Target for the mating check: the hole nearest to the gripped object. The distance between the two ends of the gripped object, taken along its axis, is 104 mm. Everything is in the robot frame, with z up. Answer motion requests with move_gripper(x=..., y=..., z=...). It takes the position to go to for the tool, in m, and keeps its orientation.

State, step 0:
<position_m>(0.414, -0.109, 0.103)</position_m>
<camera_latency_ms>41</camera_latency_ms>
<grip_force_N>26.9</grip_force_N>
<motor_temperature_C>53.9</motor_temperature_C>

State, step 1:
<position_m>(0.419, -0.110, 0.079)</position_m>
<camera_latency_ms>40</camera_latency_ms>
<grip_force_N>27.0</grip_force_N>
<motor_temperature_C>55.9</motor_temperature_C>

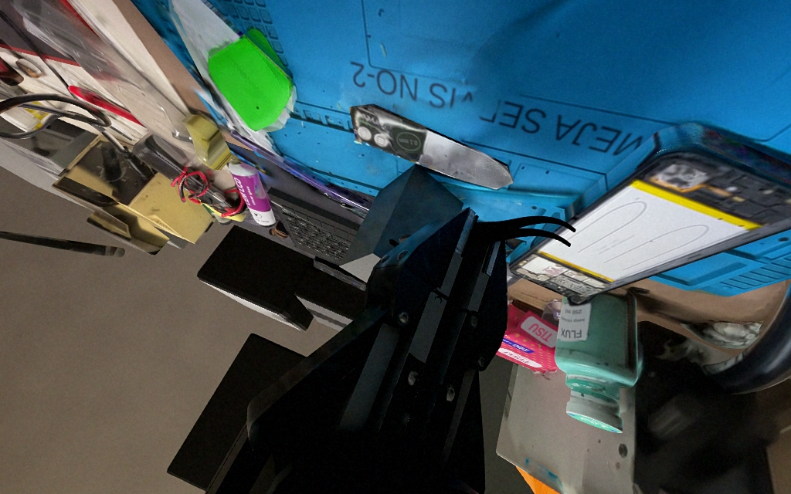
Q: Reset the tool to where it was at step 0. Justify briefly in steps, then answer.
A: Now at (0.419, -0.110, 0.079)
Move by (-0.005, 0.001, 0.024)
x: 0.419 - 0.005 = 0.414
y: -0.110 + 0.001 = -0.109
z: 0.079 + 0.024 = 0.103
Final answer: move_gripper(x=0.414, y=-0.109, z=0.103)
